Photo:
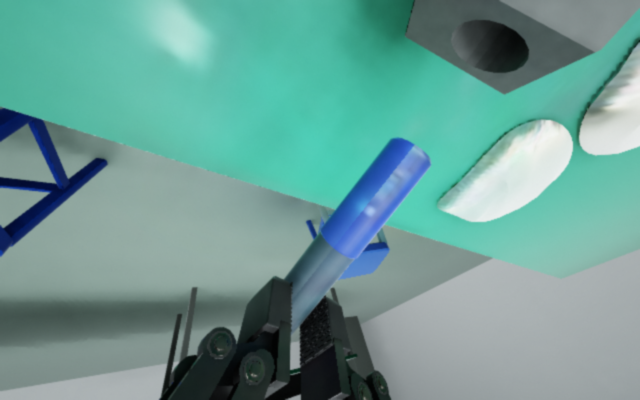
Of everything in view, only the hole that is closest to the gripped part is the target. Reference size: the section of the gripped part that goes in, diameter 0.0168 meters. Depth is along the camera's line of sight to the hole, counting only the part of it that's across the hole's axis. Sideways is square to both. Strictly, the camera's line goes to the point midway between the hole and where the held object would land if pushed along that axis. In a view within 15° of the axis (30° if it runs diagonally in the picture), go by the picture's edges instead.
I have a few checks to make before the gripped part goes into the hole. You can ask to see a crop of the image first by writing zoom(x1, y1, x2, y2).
zoom(260, 0, 590, 330)
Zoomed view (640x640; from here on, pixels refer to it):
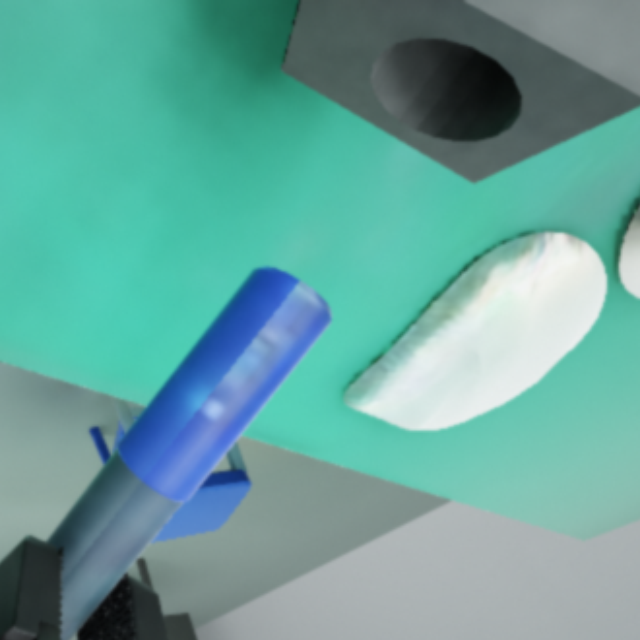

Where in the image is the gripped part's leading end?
(294, 290)

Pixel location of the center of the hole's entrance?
(438, 95)

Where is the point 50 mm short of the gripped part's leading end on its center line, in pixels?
(129, 499)

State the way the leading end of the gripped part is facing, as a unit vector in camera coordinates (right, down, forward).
[0.58, -0.79, -0.18]

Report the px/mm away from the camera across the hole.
4.7

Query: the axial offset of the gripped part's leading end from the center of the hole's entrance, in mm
31.6 mm

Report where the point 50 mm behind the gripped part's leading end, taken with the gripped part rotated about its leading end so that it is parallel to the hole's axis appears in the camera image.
(142, 491)

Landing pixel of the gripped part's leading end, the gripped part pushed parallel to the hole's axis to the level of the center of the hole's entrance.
(429, 112)

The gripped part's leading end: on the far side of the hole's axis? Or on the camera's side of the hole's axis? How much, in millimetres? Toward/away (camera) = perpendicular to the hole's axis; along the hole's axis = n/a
far side, 4.5 mm

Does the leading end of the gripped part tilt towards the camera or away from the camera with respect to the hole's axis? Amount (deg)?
away, 8 degrees

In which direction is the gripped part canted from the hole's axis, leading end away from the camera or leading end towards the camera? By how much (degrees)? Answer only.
away, 8 degrees
